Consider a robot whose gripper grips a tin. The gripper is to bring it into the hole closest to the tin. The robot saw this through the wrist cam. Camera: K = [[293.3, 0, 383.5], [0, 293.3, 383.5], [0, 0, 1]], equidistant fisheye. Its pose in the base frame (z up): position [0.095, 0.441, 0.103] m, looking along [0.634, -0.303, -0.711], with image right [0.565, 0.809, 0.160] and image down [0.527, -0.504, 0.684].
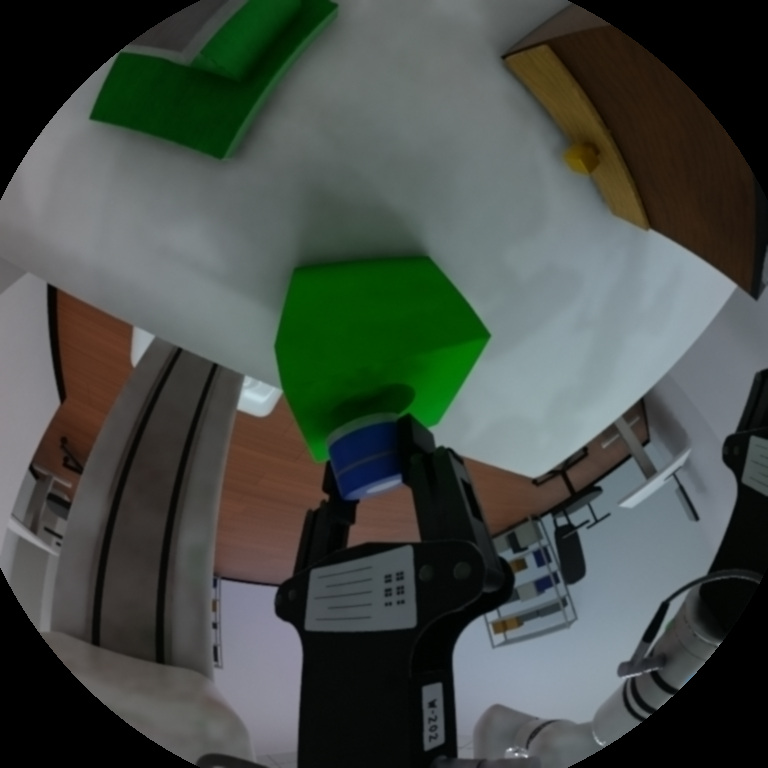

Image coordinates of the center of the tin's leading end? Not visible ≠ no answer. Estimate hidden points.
(364, 432)
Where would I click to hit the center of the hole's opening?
(372, 410)
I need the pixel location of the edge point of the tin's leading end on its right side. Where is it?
(402, 418)
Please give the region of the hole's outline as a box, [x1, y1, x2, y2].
[327, 383, 415, 431]
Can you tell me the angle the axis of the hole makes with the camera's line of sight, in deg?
67°
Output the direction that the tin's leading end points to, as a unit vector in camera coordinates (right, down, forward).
[-0.33, -0.82, 0.46]
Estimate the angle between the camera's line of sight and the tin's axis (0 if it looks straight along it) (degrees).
70°
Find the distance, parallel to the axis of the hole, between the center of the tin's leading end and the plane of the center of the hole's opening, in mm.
7.6 mm
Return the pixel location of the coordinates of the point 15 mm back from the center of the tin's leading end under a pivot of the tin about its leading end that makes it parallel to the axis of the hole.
(375, 461)
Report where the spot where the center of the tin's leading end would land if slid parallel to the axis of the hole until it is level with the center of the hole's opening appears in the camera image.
(359, 418)
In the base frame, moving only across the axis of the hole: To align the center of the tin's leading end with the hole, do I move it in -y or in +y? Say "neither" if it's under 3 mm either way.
+y
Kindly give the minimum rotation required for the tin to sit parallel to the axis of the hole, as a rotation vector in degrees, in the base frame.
[-1, 1, 0]
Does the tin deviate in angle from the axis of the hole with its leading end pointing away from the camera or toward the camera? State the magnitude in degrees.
Away, 1°
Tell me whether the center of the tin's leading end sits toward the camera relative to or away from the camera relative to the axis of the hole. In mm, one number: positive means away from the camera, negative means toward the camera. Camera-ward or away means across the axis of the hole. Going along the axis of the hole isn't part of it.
3.8
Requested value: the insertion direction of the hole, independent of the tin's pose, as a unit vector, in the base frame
[-0.34, 0.00, -0.94]
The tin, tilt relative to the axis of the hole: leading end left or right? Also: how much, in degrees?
Right, 1°
